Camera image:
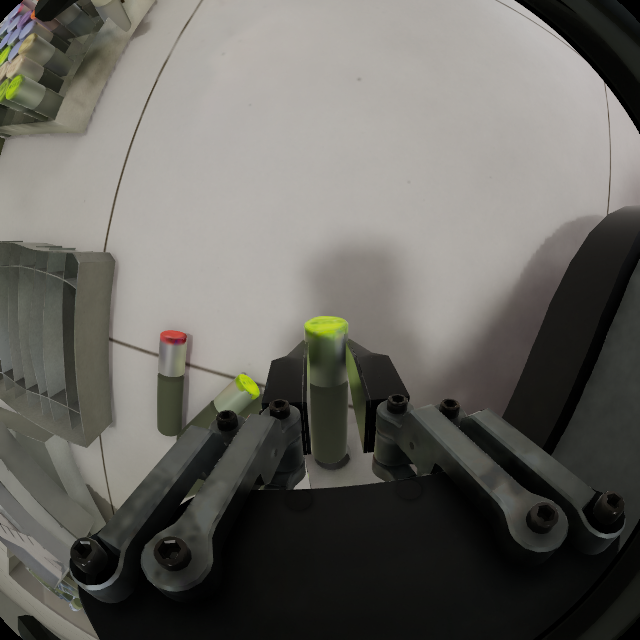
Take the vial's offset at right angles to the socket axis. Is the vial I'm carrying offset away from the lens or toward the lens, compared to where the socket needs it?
It's offset toward the lens.
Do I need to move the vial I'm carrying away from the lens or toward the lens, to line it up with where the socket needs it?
I need to move it away from the lens.
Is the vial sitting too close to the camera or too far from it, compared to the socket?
Too close
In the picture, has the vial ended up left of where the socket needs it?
Yes
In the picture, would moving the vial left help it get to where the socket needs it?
No
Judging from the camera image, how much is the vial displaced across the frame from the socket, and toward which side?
1.5 mm toward the left
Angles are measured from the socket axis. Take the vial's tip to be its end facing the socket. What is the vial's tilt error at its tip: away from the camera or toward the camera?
The tip is off by 17° toward the camera.
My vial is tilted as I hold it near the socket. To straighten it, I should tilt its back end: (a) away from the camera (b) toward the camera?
b
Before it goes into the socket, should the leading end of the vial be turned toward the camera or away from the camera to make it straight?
away
